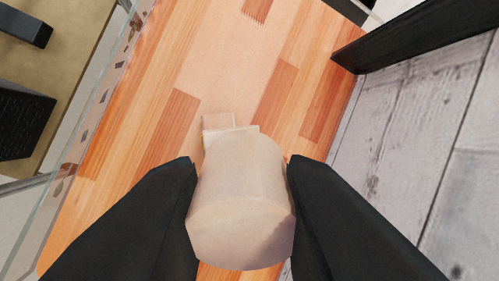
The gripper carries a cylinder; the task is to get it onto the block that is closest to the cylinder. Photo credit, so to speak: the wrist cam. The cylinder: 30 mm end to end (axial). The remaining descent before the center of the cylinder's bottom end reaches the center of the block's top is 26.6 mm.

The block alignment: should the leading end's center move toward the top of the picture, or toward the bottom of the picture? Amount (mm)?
down, 0.5 mm
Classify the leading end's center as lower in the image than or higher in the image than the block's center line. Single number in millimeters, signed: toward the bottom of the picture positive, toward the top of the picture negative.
-0.5
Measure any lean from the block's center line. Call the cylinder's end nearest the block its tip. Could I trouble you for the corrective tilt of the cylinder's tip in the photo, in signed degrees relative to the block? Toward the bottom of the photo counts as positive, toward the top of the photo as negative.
+28°
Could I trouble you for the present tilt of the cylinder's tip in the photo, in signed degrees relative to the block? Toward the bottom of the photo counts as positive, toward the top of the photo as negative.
-28°
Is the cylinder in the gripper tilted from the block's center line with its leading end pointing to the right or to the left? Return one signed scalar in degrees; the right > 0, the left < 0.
11
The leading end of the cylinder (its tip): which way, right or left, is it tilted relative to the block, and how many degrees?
Right, 11°
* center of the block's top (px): [234, 155]
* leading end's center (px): [244, 163]
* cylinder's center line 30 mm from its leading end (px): [243, 240]
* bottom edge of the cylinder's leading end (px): [244, 191]
